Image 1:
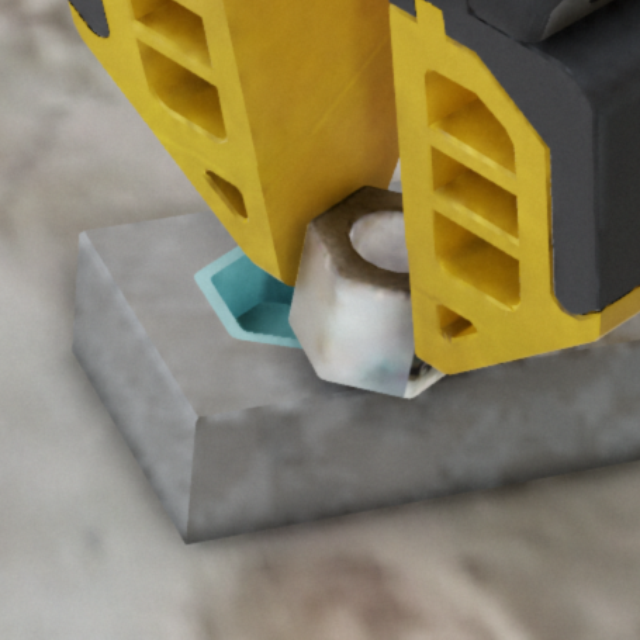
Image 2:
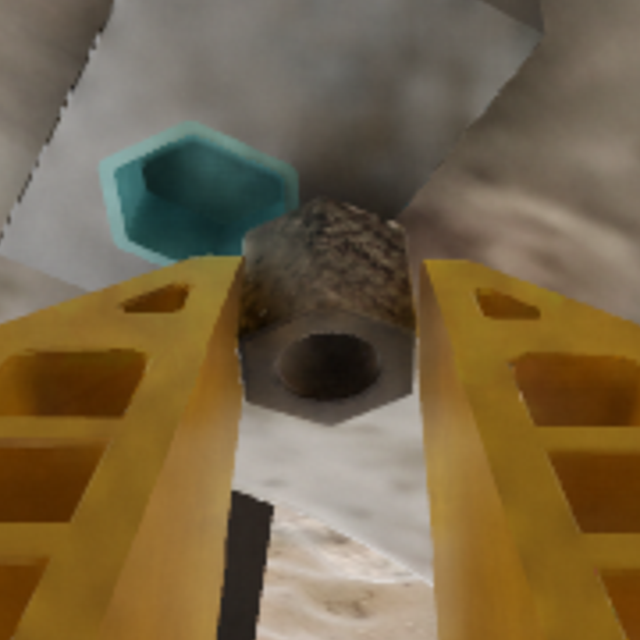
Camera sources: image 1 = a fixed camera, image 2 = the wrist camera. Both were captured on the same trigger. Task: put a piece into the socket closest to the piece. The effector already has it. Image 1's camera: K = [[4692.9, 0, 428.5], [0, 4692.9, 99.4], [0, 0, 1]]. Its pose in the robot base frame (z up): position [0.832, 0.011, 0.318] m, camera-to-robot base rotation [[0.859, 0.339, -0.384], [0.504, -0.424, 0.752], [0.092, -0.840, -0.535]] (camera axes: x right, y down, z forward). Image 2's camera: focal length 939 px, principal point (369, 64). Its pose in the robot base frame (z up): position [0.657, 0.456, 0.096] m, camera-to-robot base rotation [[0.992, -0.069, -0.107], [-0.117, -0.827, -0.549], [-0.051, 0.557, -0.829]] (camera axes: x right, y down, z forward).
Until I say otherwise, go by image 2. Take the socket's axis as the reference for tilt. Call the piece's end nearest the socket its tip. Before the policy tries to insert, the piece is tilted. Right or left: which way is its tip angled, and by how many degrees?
Left, 6.4 degrees

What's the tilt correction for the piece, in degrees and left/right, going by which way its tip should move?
6.4° right

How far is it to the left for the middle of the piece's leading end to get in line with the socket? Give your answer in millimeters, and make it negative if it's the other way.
14

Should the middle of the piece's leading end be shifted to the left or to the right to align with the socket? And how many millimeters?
Left, 14 mm

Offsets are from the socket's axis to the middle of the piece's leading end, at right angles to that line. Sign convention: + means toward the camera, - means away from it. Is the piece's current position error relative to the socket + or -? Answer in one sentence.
The error is -.

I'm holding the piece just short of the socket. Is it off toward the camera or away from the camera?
It's off away from the camera.
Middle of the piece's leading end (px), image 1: (376, 339)
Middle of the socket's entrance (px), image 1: (302, 291)
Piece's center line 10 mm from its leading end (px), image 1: (392, 269)
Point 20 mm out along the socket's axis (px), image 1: (316, 141)
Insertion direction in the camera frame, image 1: [-0.09, 0.84, 0.53]
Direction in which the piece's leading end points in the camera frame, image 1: [-0.17, 0.79, 0.59]
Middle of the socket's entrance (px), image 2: (202, 208)
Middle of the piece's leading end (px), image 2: (325, 262)
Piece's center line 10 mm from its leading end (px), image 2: (328, 336)
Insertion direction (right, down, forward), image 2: [0.05, -0.56, 0.83]
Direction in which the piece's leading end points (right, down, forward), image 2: [-0.06, -0.57, 0.82]
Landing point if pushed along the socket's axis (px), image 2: (328, 244)
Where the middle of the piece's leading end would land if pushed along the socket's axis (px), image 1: (374, 360)

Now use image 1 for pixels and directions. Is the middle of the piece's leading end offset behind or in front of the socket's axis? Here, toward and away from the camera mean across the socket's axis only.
In front

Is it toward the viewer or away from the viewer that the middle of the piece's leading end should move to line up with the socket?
Away
